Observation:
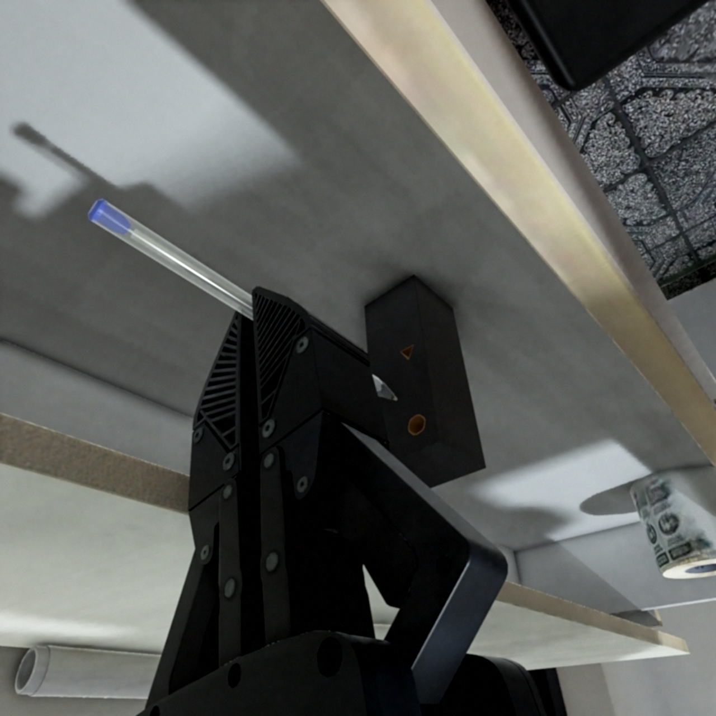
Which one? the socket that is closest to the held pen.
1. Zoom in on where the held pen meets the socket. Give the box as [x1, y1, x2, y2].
[360, 360, 460, 460]
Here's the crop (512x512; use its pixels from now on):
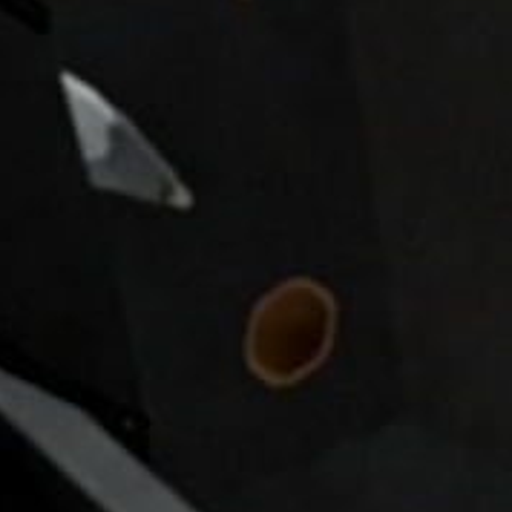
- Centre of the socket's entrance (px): (289, 331)
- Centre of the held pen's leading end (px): (186, 201)
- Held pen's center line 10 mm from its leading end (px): (115, 156)
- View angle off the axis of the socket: 43°
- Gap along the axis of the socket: 14 mm
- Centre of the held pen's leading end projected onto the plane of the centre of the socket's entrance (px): (281, 258)

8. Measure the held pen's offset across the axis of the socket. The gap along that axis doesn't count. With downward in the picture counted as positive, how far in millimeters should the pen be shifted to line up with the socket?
+5 mm

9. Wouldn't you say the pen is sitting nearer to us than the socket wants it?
No

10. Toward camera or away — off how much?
6 mm away from the camera.
